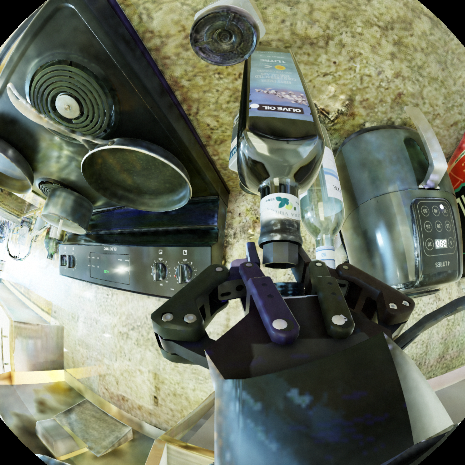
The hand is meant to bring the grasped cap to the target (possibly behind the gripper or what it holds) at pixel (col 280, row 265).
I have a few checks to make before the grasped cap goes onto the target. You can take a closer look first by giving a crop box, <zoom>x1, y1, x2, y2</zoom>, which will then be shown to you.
<zoom>230, 220, 330, 320</zoom>
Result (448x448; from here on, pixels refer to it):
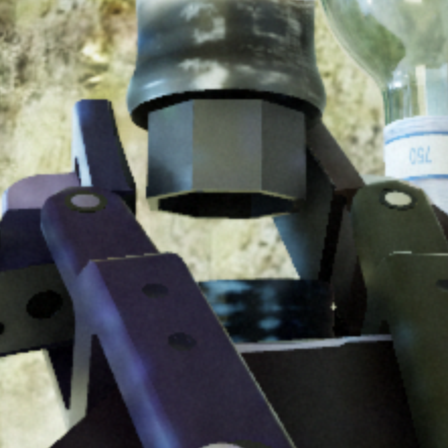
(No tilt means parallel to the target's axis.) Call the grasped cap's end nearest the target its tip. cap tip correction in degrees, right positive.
3.5
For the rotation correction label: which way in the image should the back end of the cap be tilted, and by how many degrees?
Left, 3.5°
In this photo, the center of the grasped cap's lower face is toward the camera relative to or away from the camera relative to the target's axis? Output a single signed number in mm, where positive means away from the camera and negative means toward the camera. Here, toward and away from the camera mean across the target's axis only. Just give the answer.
-5.3
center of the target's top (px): (225, 205)
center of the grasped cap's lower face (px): (227, 291)
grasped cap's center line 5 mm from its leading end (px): (228, 324)
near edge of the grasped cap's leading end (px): (228, 279)
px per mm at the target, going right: 6.2
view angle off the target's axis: 79.2°
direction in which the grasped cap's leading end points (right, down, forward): [0.02, -0.93, 0.36]
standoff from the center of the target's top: 14.5 mm
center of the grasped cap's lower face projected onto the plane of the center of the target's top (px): (229, 199)
